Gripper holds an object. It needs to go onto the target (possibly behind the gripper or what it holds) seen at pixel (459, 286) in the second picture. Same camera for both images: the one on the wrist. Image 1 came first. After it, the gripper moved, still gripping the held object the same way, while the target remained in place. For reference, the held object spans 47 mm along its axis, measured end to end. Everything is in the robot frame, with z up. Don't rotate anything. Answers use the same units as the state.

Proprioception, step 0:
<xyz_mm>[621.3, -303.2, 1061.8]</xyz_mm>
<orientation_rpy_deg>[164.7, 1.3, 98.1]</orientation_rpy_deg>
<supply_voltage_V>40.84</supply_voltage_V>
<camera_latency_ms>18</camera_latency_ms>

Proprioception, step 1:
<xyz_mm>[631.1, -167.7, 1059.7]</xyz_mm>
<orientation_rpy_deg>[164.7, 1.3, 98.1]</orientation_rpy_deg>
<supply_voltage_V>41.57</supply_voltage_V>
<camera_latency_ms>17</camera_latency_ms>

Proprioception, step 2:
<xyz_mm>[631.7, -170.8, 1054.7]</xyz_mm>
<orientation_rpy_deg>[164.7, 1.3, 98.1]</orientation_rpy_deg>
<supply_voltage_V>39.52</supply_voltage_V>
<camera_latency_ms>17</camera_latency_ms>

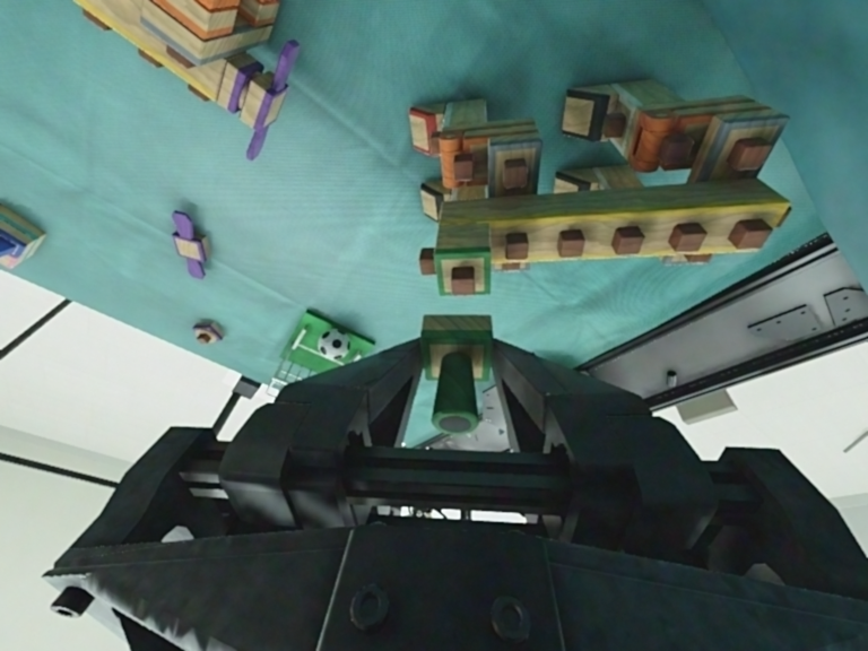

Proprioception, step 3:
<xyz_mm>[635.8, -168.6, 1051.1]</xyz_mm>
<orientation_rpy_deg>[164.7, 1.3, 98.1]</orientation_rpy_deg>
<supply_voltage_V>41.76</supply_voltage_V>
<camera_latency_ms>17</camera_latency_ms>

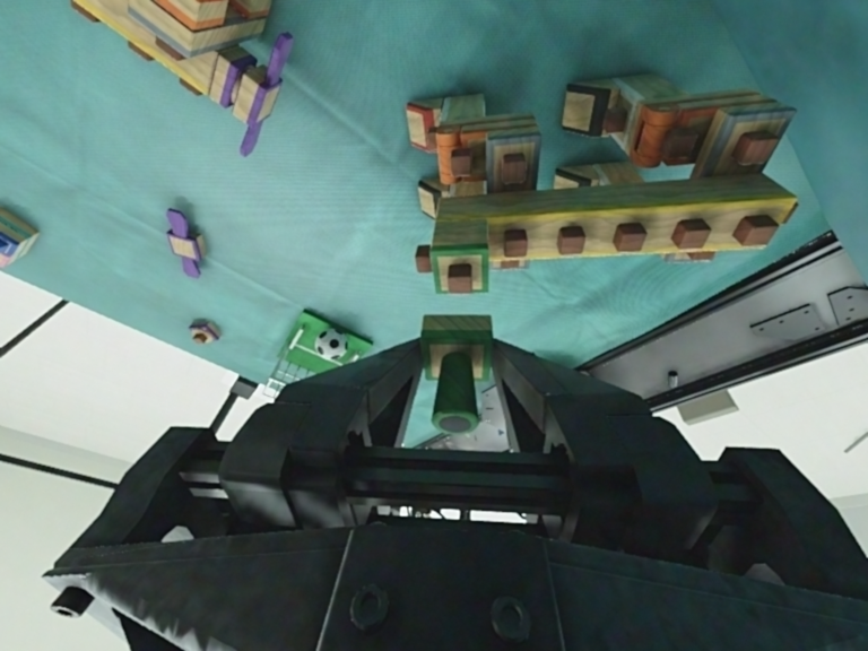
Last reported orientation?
[164.7, 1.3, 98.1]

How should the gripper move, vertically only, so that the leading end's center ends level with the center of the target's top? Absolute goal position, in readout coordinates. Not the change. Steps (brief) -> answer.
Now at [635.8, -168.6, 1051.1]
Move by [0.0, 0.0, -30.8]
x: 635.8 + 0.0 = 635.8
y: -168.6 + 0.0 = -168.6
z: 1051.1 - 30.8 = 1020.3
Answer: [635.8, -168.6, 1020.3]
